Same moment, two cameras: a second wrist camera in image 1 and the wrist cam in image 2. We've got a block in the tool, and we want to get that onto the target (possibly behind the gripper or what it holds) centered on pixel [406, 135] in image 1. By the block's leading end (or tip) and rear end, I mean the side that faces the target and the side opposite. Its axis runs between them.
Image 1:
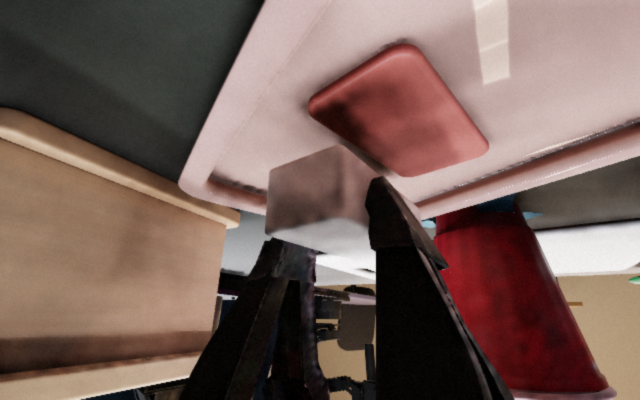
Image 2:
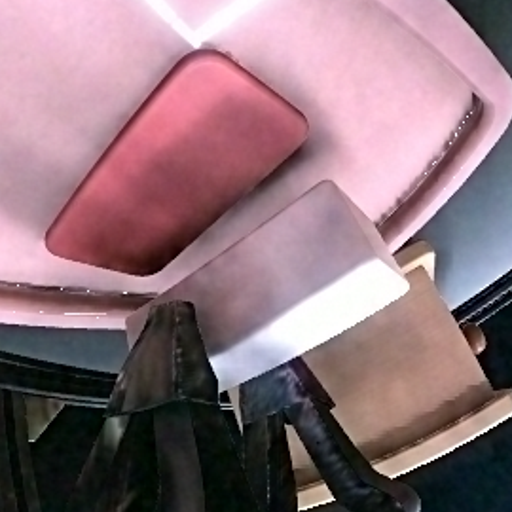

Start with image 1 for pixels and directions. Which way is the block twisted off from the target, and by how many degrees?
Clockwise, 7.0°

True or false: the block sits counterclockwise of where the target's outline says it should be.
False.

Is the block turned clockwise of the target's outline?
Yes.

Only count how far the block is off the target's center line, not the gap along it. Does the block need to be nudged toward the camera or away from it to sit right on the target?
Toward it

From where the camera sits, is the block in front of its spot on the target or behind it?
behind

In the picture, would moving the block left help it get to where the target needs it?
No

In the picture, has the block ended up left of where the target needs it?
Yes
